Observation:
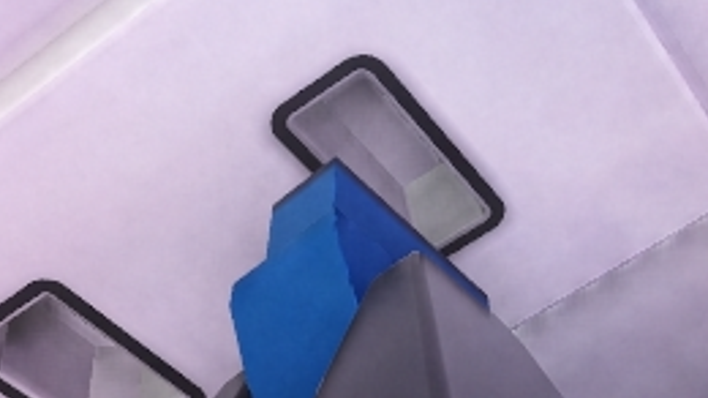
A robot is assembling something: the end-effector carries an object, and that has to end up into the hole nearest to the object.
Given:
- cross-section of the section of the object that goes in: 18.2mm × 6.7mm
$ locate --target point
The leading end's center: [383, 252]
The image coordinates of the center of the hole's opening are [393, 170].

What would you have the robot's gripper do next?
Swing the object's rear end 6.0 deg to the right and 4.2 deg further from the camera, pivoting on its leading end. Roll it 6.2 deg clockwise, as seen from its rear end. Shift the object 2.3 mm to the right. Then slide it straight in.
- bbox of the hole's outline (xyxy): [289, 71, 488, 257]
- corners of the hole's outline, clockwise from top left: [289, 122], [363, 71], [488, 214], [419, 257]
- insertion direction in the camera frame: [-0.12, -0.56, 0.82]
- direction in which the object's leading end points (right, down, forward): [0.00, -0.53, 0.85]
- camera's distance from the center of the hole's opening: 8.9 cm
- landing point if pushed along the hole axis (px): [368, 177]
